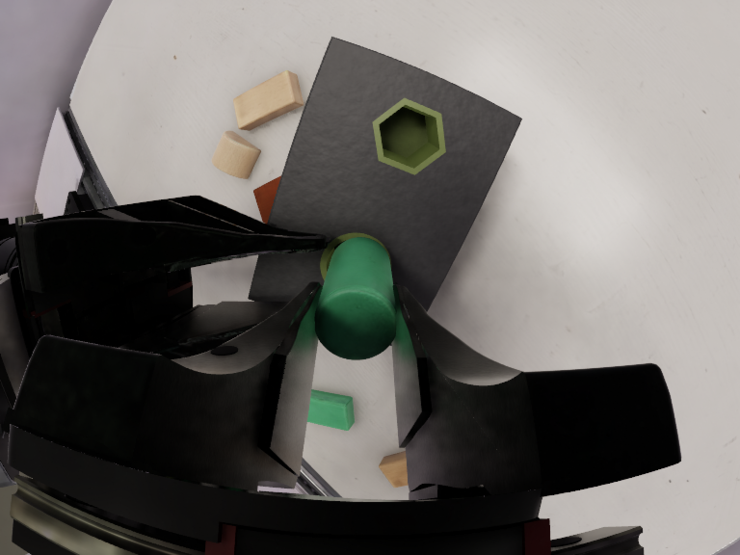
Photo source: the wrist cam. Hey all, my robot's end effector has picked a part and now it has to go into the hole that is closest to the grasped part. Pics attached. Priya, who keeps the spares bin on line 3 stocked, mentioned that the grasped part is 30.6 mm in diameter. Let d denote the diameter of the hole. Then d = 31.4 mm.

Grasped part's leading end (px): (360, 265)
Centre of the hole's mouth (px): (355, 266)
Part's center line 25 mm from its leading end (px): (358, 284)
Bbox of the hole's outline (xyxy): [326, 238, 385, 293]
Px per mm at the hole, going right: 1.9
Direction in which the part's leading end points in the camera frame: [0.00, -0.38, 0.92]
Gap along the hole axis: 5.4 mm
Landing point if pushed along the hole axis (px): (360, 260)
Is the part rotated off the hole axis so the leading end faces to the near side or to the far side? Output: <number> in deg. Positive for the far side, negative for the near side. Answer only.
4.2
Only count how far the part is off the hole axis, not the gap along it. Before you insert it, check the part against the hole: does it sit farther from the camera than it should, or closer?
Closer
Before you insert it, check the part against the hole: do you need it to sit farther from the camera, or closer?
Farther
